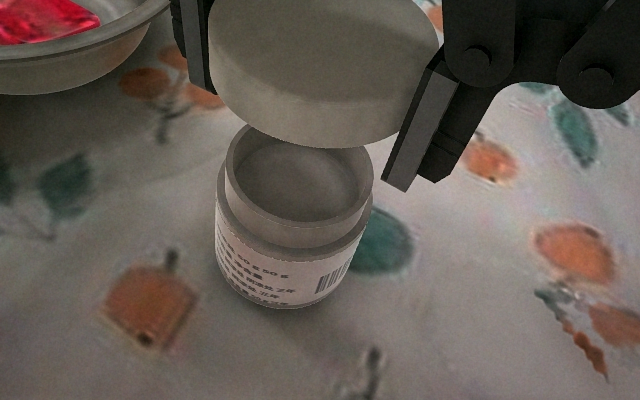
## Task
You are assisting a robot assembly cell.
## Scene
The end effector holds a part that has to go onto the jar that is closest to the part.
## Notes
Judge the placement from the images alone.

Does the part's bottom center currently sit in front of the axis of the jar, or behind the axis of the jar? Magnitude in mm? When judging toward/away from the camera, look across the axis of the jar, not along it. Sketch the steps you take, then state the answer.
Bottom at (319, 69), jar at (301, 164)
Gap along the axis ≈ 35.5 mm
Pushed straight on, it lands at (299, 162)
Its miss has a component of 1.3 px away from the viewer
Scale that way ≈ 2.69 px/mm
Offset = 1.3 / 2.69 = 0.5 mm
=> Behind, 0.5 mm
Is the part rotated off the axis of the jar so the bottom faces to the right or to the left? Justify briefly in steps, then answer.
Bottom at (319, 69)
10 mm back along its center line: (325, 33)
If it were straight, that would be at (326, 35)
The difference has a component of 1.8 px to the left
At about 4.52 px/mm, that's 1.8 / 4.52 = 0.4 mm
Its top leans asin(0.4 / 10) = 2° that way, so its bottom points to the right
=> Right
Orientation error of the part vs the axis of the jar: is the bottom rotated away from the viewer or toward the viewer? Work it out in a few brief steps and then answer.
Bottom at (319, 69)
10 mm back along its center line: (325, 33)
If it were straight, that would be at (326, 35)
The difference has a component of 1.2 px away from the viewer
At about 2.86 px/mm, that's 1.2 / 2.86 = 0.4 mm
Its top leans asin(0.4 / 10) = 2° that way, so its bottom points toward the viewer
=> Toward
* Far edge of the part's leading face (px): (332, 9)
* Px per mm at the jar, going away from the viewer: 2.7
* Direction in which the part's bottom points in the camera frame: [-0.13, 0.61, 0.78]
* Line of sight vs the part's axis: 52 degrees
